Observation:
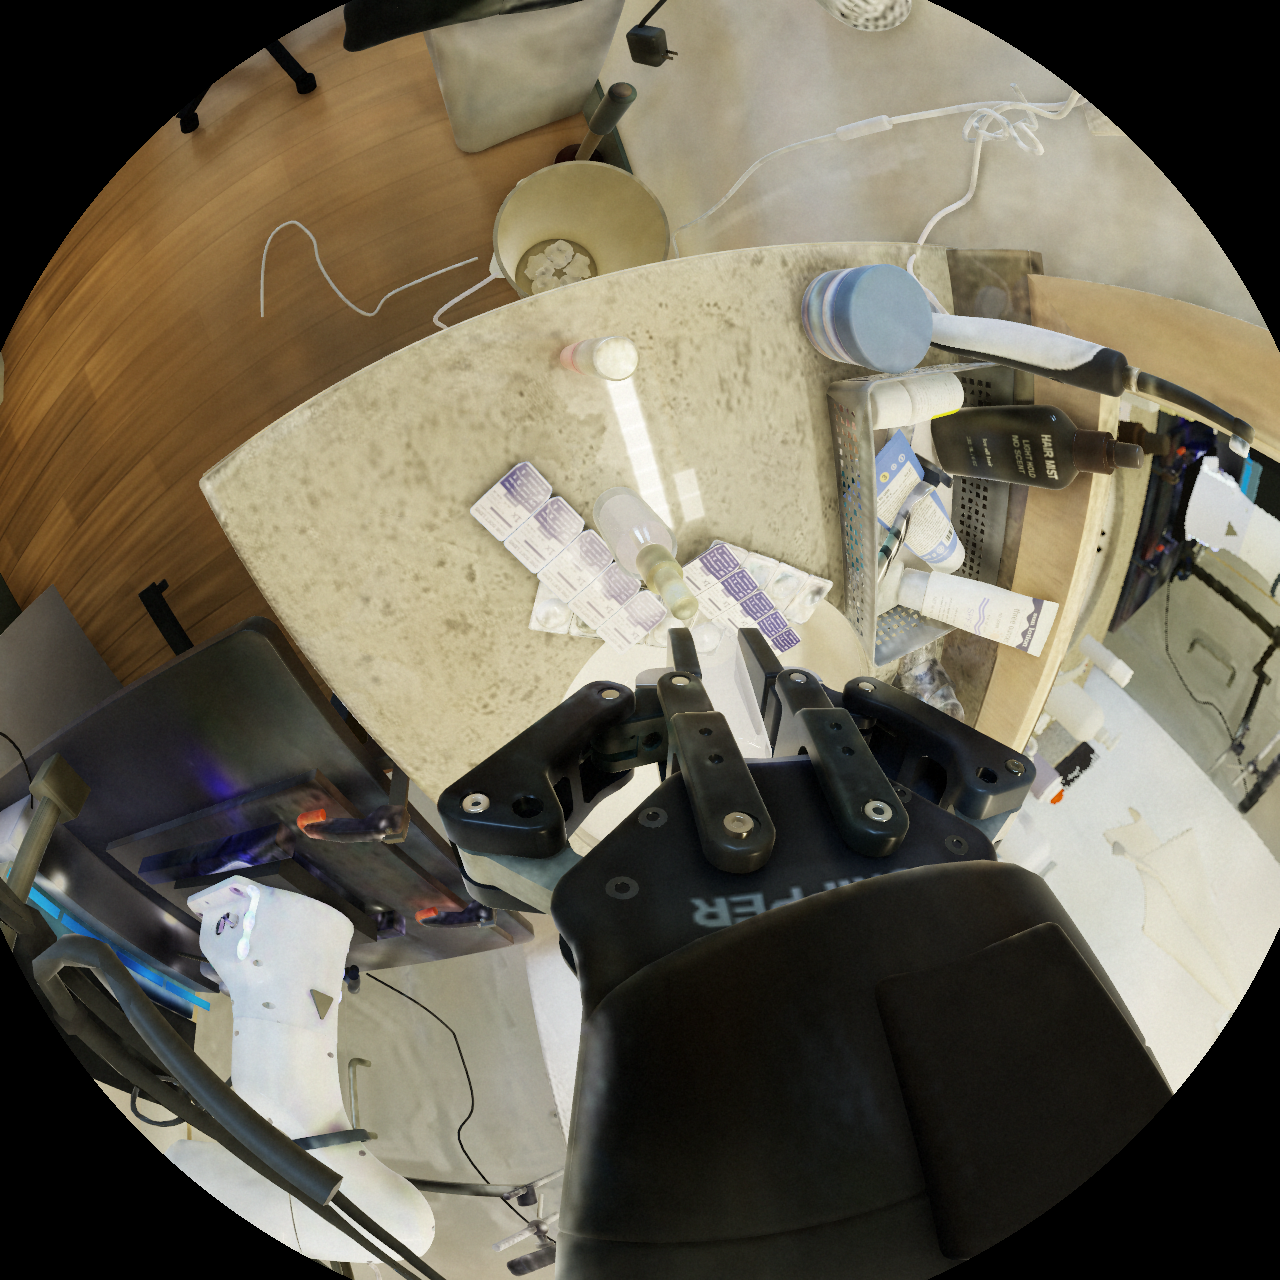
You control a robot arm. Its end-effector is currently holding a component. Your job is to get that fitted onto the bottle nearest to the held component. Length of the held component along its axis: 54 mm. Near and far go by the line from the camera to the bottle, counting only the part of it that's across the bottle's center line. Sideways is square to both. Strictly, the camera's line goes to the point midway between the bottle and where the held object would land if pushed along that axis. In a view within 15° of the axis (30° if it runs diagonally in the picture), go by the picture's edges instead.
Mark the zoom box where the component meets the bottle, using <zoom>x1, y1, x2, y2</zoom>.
<zoom>650, 560, 820, 730</zoom>
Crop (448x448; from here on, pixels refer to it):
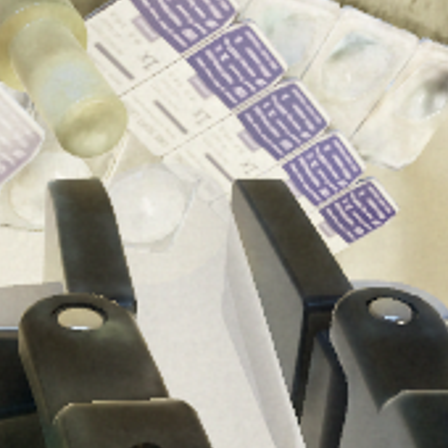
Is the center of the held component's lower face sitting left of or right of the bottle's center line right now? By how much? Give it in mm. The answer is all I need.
left, 0.5 mm
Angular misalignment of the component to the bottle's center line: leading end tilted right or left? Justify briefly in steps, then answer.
Leading end at [155, 225]
30 mm back along its center line: [194, 377]
If it were straight, that would be at [245, 363]
The difference has a component of 50.6 px left
At about 8.35 px/mm, that's 50.6 / 8.35 = 6.1 mm
Its back end leans asin(6.1 / 30) = 12° that way, so its leading end points right
Answer: right
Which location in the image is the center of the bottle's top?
[95, 129]
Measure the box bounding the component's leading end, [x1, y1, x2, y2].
[78, 162, 231, 283]
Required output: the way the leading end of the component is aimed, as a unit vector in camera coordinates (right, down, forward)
[-0.05, -0.60, 0.80]
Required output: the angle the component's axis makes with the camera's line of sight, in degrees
39°
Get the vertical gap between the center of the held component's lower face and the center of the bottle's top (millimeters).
29.9 mm
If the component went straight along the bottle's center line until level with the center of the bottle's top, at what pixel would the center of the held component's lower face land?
[84, 119]
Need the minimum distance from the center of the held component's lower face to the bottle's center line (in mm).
2.8 mm
